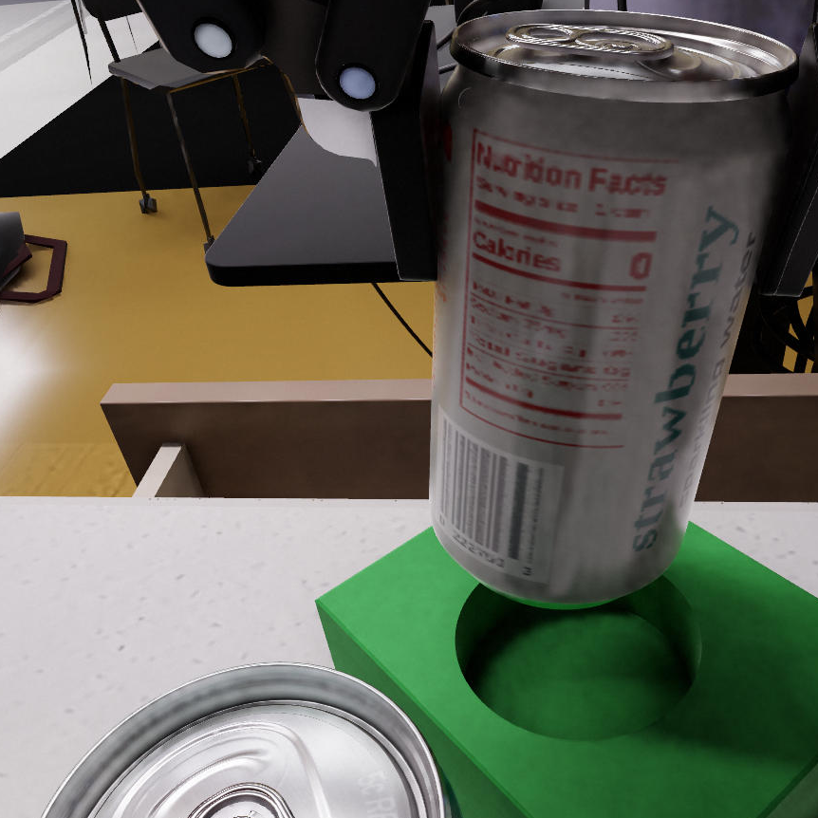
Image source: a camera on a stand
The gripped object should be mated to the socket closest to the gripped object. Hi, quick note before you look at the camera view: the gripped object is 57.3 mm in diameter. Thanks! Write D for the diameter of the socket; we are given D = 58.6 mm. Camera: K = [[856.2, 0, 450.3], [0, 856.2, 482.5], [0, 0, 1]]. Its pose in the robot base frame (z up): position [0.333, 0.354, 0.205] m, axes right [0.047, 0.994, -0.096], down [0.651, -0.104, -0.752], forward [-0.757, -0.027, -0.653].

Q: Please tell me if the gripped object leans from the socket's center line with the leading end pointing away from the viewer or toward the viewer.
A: Toward
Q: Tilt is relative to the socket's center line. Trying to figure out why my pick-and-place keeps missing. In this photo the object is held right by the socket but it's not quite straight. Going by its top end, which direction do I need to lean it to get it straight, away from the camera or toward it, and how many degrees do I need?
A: Toward the camera, 4°
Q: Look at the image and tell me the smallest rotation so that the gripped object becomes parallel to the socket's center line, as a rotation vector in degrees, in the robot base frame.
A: [8, 3, 0]
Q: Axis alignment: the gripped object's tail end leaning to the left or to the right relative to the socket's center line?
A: Right
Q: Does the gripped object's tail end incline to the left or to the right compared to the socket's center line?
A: Right
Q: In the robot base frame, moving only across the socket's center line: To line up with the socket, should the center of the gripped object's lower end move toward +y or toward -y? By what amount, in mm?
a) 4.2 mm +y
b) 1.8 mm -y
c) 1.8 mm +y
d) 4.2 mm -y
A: a
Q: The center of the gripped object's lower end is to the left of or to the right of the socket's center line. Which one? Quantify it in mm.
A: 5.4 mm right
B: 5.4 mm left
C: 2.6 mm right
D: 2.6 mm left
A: B
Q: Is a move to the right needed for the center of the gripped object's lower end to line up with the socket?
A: Yes
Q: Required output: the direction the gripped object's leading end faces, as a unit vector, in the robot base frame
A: [0.05, -0.13, -0.99]
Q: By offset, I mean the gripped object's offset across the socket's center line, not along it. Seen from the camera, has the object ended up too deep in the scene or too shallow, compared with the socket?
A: Too deep
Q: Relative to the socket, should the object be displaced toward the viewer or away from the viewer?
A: Toward the viewer
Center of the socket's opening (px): [575, 633]
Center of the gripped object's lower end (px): [551, 538]
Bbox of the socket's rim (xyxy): [455, 546, 701, 740]
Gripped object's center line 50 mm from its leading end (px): [578, 347]
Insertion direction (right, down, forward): [0.10, 0.75, 0.65]
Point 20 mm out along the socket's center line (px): [575, 577]
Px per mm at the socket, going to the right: 4.2
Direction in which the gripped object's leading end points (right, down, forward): [-0.03, 0.79, 0.61]
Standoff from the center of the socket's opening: 23.4 mm
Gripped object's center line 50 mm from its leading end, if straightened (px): [546, 355]
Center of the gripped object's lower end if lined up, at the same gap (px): [575, 566]
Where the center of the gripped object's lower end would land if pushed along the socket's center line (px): [553, 604]
